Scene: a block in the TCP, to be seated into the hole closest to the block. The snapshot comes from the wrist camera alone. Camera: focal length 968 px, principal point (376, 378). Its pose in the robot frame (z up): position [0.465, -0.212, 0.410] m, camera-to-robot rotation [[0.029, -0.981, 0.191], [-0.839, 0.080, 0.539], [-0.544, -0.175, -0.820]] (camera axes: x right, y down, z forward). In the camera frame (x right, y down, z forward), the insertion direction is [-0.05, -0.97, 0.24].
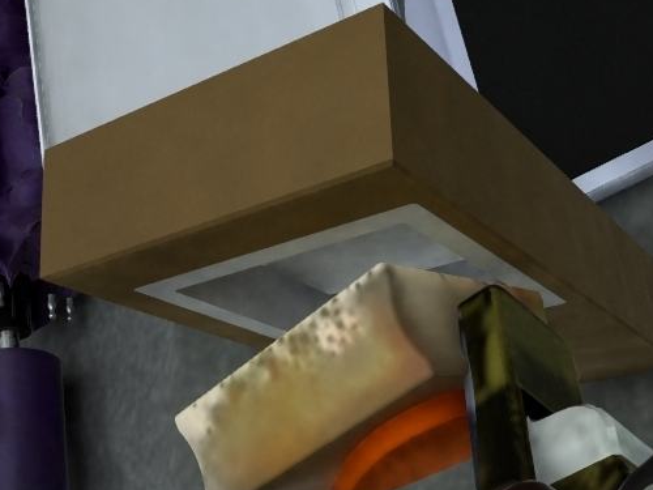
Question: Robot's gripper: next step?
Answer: Swing the block's back end 19.8° to the left and 3.7° away from the viewer, pivoting on its leading end. Twist it 5.8° clockwise, as seen from its back end. Shift the block 25.1 mm away from the viewer. Then push it straight in.

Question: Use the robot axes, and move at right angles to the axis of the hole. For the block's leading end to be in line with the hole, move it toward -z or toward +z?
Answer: -z

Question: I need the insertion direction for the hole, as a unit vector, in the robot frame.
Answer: [1.00, 0.10, 0.00]

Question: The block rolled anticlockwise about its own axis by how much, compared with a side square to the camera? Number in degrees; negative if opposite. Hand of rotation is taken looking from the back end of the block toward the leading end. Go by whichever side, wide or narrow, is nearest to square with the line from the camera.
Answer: 31.7

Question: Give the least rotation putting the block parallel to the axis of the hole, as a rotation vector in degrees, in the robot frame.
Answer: [-1, 8, -19]

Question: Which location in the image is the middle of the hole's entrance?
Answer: (361, 296)

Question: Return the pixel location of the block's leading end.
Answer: (364, 349)

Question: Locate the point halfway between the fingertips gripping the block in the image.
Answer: (399, 395)

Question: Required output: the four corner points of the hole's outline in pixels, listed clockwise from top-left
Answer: (173, 290), (404, 222), (533, 301), (332, 348)

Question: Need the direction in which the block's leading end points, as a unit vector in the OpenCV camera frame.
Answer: [-0.39, -0.88, 0.28]

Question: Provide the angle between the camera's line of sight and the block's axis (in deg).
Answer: 71.7°

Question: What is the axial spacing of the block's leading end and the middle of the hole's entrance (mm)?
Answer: 18.4 mm

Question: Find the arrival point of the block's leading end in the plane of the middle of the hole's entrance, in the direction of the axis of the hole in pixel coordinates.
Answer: (359, 250)
